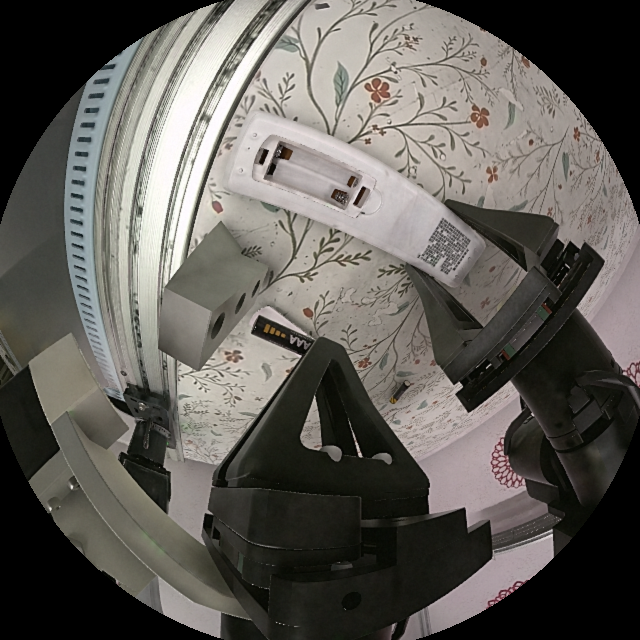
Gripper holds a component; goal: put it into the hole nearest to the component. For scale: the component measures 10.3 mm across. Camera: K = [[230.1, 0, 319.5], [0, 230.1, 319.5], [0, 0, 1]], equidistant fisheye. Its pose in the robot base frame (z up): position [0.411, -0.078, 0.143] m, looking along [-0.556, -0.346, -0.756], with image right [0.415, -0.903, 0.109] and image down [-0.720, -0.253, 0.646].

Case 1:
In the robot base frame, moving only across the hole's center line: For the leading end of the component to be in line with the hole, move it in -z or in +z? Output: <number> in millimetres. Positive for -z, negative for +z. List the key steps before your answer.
Move down in the image ≈ -6.0 mm, along [-0.76, 0.17, 0.62]
Move away from the camera ≈ -0.5 mm, along [-0.65, -0.20, -0.74]
z: -6.0 × 0.62 + -0.5 × -0.74 = -3.4 mm
Answer: +3.4
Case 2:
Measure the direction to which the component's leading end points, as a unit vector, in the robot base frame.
[0.12, 0.99, -0.12]
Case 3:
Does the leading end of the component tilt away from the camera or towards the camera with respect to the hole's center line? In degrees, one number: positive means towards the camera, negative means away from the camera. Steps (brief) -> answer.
If it were straight, the component would be seen about 83° from end-on
It's seen about 94° from end-on
Its rear end leans 94 - 83 = 11° away from the camera, so its leading end points towards the camera
Answer: +11
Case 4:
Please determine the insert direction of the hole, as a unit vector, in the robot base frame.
[0.00, 0.97, -0.26]
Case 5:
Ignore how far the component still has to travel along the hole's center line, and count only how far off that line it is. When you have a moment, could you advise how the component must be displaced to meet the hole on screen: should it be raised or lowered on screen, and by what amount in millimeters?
Raised, 6.0 mm
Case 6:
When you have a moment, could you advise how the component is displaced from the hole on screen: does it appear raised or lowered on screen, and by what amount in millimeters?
Lowered, 6.0 mm
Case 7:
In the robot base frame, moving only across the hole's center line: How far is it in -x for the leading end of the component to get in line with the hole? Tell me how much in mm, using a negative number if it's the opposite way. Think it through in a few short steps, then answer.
Move down in the image ≈ -6.0 mm, along [-0.76, 0.17, 0.62]
Move away from the camera ≈ -0.5 mm, along [-0.65, -0.20, -0.74]
x: -6.0 × -0.76 + -0.5 × -0.65 = 4.9 mm
Answer: -4.9
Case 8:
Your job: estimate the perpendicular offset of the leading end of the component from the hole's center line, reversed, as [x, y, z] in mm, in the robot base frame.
[4.9, -0.9, -3.4]
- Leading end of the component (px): [254, 323]
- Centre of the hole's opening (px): [240, 303]
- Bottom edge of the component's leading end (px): [249, 333]
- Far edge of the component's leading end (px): [253, 323]
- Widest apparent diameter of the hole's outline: 24 px
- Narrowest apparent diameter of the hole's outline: 5 px
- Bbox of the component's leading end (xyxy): [249, 314, 258, 333]
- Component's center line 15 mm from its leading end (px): [281, 336]
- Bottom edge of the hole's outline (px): [235, 314]
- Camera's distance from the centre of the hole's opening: 11.3 cm
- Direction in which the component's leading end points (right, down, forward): [-0.85, -0.41, -0.32]
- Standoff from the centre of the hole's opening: 10.2 mm
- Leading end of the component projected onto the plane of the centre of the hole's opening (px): [235, 315]
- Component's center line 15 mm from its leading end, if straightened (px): [282, 336]
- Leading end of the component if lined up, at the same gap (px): [259, 312]
